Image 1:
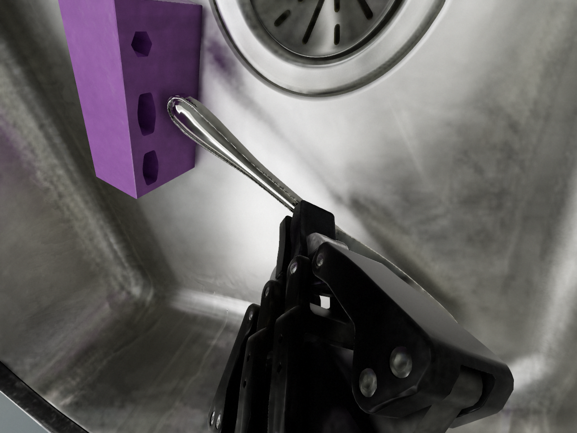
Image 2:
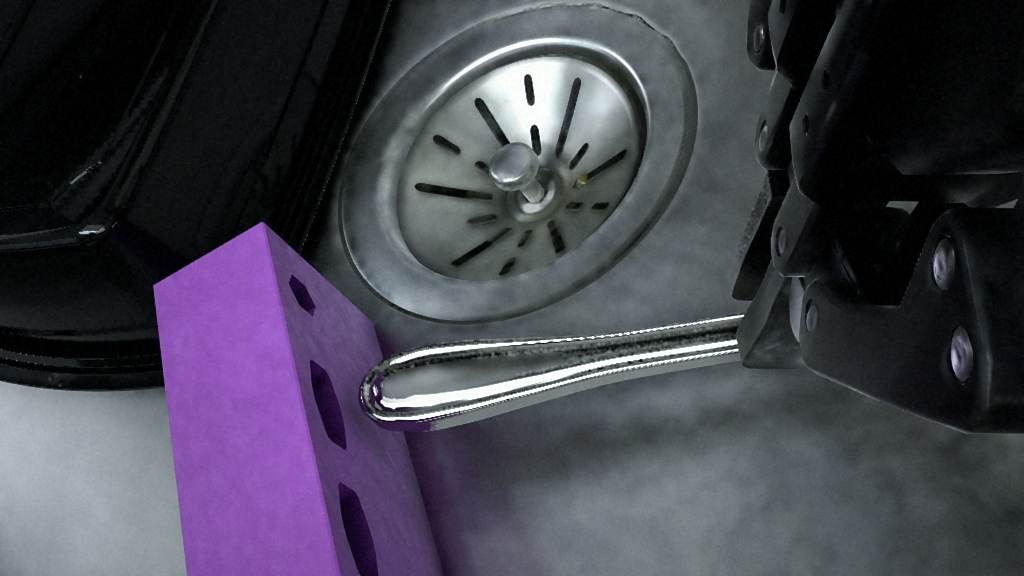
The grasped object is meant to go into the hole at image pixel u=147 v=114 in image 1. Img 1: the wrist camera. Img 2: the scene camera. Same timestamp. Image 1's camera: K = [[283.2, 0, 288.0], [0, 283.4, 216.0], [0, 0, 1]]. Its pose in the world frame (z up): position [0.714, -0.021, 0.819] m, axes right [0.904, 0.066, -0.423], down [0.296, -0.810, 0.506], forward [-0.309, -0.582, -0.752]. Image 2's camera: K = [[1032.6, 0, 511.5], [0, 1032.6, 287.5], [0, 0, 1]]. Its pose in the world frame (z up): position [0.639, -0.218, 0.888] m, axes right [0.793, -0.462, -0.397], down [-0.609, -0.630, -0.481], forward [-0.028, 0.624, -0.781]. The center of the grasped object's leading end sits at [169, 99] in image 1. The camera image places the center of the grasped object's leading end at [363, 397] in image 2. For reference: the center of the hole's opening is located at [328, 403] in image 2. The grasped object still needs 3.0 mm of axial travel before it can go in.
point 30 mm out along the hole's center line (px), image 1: [192, 137]
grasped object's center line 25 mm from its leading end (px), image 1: [205, 129]
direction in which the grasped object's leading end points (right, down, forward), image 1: [-0.77, -0.63, -0.07]
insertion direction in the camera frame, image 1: [-0.87, -0.45, 0.19]
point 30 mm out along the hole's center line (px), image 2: [441, 341]
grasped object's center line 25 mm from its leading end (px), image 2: [459, 382]
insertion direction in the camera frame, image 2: [-0.87, 0.48, 0.15]
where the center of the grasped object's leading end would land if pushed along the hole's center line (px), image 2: [352, 403]
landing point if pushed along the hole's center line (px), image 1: [165, 97]

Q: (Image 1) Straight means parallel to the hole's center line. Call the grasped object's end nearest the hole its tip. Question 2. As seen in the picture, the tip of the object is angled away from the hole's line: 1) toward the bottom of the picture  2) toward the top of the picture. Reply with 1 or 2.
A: 2

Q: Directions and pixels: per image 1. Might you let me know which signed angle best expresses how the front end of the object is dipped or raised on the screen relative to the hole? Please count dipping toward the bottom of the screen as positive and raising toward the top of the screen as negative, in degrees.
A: -14°

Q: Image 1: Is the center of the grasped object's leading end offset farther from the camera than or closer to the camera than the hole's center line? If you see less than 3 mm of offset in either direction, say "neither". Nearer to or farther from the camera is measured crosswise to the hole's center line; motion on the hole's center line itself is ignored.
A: farther

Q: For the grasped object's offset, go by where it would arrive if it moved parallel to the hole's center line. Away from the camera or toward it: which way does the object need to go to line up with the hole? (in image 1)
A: toward

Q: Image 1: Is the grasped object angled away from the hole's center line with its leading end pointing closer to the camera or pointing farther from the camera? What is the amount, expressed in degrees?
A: 13° closer

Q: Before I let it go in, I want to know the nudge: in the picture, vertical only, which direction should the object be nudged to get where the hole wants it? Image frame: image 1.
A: Down

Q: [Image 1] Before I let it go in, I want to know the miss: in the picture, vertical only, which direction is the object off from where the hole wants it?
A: Up

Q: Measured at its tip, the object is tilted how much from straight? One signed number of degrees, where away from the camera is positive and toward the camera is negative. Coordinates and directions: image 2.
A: +9°
